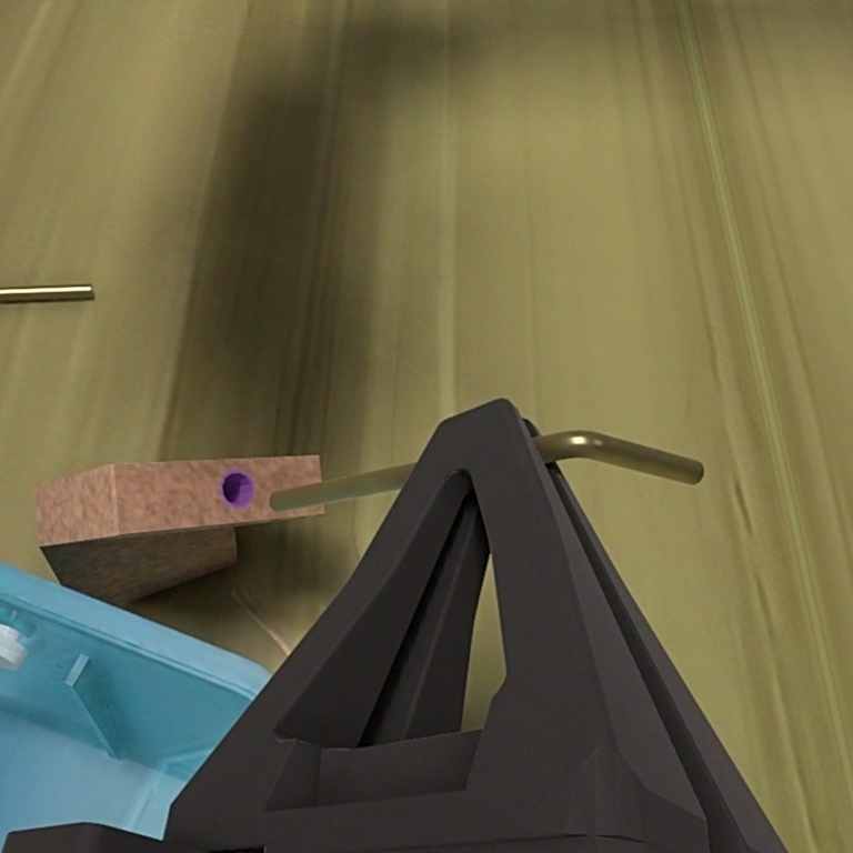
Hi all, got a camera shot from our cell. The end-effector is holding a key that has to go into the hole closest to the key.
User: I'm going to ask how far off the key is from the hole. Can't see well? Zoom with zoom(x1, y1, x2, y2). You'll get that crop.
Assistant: zoom(170, 380, 400, 610)
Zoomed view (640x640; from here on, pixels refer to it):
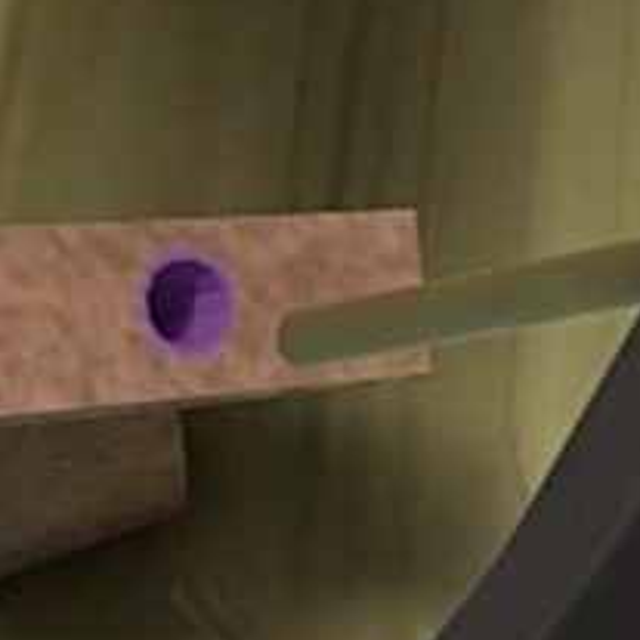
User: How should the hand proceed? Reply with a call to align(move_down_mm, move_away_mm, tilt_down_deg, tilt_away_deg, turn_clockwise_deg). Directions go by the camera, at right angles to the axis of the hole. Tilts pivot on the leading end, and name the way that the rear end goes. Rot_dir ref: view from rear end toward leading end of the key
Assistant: align(-4.2, -0.4, 1, -9, 0)
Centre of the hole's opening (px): (187, 303)
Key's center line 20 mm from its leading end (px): (494, 301)
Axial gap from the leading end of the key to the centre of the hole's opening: 14 mm
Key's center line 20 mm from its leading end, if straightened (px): (462, 313)
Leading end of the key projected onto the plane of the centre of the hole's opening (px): (200, 355)
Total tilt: 9 deg
